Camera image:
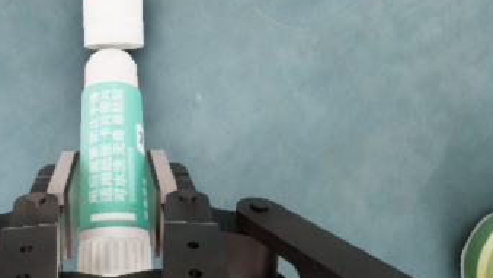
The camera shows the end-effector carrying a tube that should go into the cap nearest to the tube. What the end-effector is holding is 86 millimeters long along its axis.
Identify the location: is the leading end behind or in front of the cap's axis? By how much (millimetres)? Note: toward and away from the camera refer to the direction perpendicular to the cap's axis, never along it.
Hard to tell from this view: somewhere between 10.0 mm in front and 11.0 mm behind. I'd look again from closer, or from another side.
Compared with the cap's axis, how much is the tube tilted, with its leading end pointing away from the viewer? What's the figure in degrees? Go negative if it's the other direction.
30
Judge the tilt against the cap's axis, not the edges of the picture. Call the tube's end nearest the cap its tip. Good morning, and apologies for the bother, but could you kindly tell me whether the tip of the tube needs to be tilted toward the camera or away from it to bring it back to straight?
Toward
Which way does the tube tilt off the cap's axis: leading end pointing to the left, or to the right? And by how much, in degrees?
0 degrees
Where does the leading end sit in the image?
(110, 61)
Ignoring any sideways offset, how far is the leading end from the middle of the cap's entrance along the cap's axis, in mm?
6.6 mm
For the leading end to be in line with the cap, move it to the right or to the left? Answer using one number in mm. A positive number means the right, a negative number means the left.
1.5
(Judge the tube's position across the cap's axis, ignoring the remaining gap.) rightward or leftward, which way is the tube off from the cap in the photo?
leftward
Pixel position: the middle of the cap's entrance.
(114, 46)
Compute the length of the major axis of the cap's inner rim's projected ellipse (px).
50
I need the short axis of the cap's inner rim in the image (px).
7
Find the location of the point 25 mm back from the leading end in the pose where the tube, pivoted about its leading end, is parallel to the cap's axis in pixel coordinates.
(112, 120)
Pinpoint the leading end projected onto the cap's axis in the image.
(114, 62)
